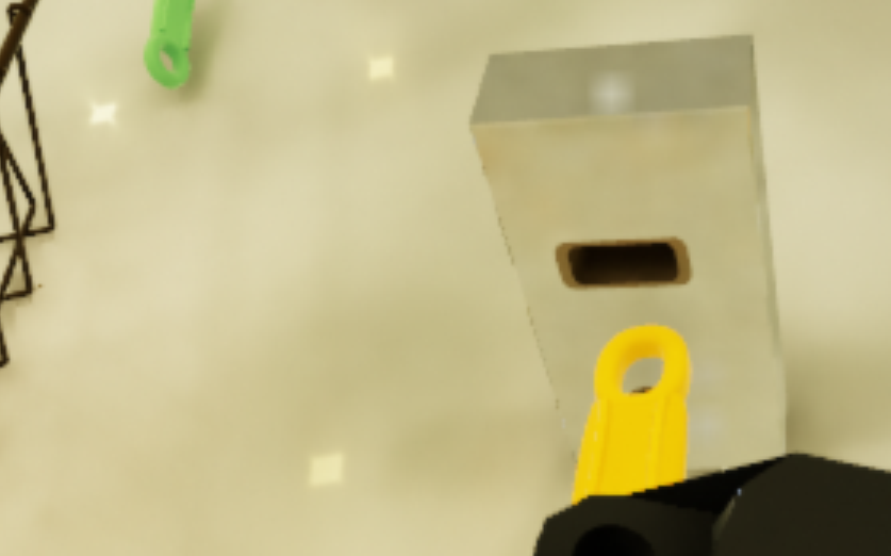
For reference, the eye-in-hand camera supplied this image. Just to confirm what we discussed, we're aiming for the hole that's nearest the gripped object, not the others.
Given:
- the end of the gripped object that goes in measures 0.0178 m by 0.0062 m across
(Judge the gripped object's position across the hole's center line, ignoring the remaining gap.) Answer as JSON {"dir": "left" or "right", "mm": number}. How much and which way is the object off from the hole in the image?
{"dir": "right", "mm": 6.8}
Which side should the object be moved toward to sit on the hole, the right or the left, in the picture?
left
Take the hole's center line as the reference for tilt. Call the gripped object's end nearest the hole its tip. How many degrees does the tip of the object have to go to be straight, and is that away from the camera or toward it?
7°, toward the camera
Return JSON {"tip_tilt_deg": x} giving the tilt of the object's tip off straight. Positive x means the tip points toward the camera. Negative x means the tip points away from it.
{"tip_tilt_deg": -7}
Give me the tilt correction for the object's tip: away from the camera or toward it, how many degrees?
Toward the camera, 7°
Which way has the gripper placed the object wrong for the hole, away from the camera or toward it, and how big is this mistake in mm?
Toward the camera, 4.4 mm.
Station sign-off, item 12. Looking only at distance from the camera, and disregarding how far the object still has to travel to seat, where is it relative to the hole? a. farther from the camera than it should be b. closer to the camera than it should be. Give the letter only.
b
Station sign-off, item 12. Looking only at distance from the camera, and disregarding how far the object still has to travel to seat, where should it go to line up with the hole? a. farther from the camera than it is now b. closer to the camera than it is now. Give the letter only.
a
